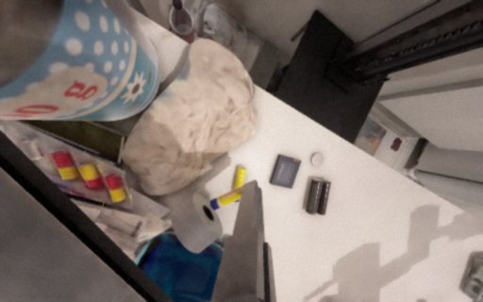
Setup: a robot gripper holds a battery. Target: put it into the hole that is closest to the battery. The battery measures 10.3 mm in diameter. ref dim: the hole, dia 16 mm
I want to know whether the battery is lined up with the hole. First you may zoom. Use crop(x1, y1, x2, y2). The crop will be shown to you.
crop(190, 140, 290, 240)
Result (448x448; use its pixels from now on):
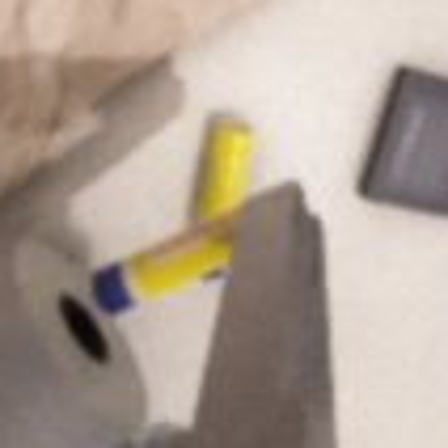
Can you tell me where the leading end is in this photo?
x=97, y=296
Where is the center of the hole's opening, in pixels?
x=84, y=328
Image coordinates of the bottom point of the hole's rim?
x=105, y=359
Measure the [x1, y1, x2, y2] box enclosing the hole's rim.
[61, 296, 106, 360]
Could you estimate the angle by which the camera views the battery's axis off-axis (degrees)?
64.4
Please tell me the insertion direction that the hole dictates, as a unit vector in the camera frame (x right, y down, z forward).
[-0.79, 0.60, -0.09]
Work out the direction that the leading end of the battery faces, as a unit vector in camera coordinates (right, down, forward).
[-0.89, 0.44, 0.13]
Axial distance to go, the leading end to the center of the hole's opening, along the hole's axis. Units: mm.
6.7 mm
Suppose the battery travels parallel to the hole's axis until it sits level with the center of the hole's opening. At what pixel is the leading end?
x=72, y=315
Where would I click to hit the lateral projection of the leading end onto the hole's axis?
x=109, y=308
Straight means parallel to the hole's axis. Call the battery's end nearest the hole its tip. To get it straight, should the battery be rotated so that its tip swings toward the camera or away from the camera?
Toward the camera
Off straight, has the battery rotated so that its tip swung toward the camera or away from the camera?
Away from the camera
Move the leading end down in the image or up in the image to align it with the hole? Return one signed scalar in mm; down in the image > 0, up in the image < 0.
3.6
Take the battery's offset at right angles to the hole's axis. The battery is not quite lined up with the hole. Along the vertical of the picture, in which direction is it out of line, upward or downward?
Upward
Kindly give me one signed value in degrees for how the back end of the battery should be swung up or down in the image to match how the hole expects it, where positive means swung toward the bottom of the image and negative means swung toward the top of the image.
-12.7°
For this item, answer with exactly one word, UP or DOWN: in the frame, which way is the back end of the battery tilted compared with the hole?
DOWN
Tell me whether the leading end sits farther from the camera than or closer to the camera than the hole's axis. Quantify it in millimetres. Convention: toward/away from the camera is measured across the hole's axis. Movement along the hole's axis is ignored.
Hard to tell from this view: probably between 6.0 mm closer and 6.0 mm farther. I'd look again from closer, or from another side.
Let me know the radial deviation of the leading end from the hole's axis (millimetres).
4.0
